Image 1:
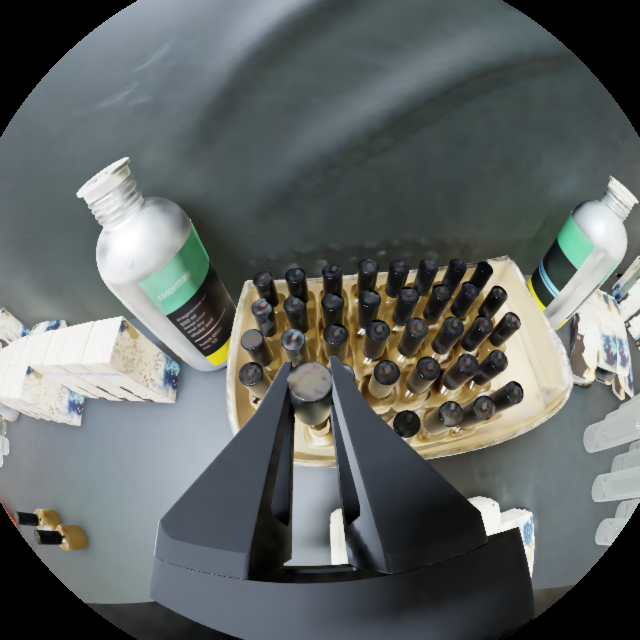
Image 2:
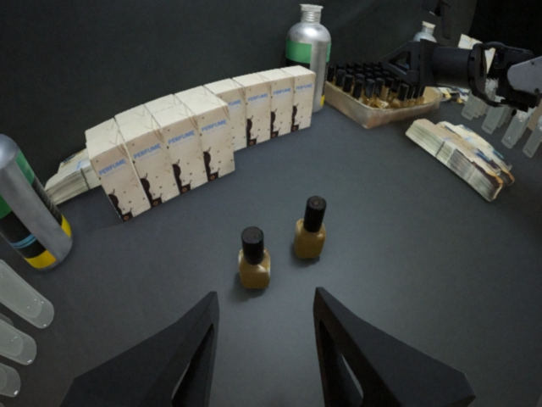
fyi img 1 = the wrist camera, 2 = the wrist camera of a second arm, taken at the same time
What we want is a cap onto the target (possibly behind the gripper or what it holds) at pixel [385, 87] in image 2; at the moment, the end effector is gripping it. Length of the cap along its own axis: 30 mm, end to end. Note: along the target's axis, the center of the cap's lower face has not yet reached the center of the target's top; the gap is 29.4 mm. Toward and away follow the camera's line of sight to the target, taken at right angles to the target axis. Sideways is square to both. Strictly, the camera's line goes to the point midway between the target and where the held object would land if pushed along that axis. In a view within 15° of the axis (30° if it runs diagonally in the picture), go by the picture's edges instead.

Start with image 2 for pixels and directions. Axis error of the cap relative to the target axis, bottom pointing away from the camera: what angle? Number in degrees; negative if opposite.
-7
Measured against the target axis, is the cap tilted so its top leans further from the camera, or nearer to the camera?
Further
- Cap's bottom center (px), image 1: (312, 408)
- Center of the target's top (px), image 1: (317, 420)
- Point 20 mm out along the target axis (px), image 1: (314, 413)
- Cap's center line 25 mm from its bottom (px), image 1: (310, 385)
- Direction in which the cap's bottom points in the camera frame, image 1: [0.00, 0.62, 0.78]
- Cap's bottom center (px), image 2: (389, 71)
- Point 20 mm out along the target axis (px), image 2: (388, 76)
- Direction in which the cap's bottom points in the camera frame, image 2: [-0.03, 0.76, 0.65]
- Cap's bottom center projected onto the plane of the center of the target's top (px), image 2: (385, 87)
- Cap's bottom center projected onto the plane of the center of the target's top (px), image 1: (317, 420)
